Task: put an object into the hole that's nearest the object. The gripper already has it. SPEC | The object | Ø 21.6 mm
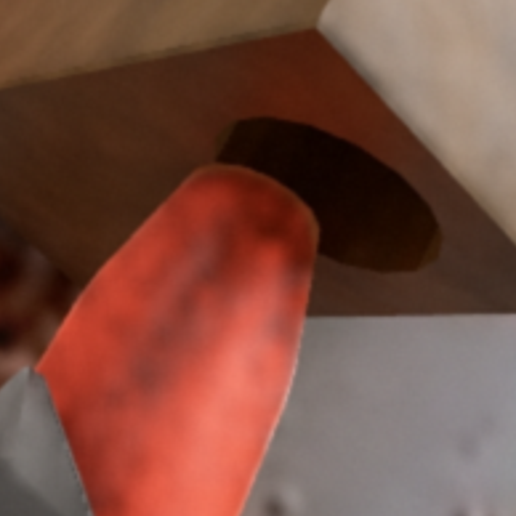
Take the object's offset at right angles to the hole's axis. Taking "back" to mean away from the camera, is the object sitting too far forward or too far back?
too far back

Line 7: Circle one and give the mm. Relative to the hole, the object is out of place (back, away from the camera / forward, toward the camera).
Back, away from the camera, 1.7 mm

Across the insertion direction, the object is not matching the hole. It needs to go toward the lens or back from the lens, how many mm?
Toward the lens, 1.7 mm.

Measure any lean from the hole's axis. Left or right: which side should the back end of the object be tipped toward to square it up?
Left

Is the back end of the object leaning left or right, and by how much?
Right, 2°

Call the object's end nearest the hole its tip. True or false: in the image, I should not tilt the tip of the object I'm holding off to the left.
True

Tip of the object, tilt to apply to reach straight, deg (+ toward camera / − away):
4°

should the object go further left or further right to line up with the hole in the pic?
further right

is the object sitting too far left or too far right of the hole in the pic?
too far left

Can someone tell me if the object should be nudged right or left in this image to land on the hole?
It should be nudged right.
